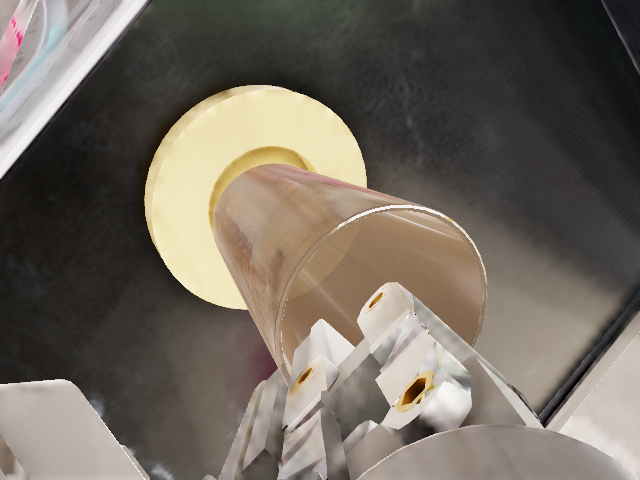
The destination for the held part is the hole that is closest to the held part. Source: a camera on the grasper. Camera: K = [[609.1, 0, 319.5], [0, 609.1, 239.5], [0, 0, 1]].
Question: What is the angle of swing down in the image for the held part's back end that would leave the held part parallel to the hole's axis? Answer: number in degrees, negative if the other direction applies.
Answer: 5
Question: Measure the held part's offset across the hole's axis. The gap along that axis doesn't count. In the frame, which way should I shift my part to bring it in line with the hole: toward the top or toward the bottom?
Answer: top
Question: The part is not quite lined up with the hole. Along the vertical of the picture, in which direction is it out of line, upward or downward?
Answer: Downward
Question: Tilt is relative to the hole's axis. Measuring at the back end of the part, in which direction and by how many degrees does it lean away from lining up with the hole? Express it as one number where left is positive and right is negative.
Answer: +5°
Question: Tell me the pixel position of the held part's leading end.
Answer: [270, 221]
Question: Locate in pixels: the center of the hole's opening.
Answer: [268, 206]
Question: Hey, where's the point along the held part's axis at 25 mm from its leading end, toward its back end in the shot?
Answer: [288, 236]
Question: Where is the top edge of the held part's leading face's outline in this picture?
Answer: [266, 163]
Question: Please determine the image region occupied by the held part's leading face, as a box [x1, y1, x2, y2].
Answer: [212, 163, 324, 275]
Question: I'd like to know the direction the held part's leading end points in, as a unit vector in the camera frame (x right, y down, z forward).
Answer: [-0.36, -0.27, 0.89]
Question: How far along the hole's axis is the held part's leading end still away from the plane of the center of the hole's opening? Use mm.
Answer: 4.1 mm
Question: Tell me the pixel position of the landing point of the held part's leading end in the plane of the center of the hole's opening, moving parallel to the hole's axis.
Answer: [266, 218]
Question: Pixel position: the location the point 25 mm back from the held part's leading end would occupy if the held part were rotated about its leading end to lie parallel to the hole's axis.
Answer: [293, 240]
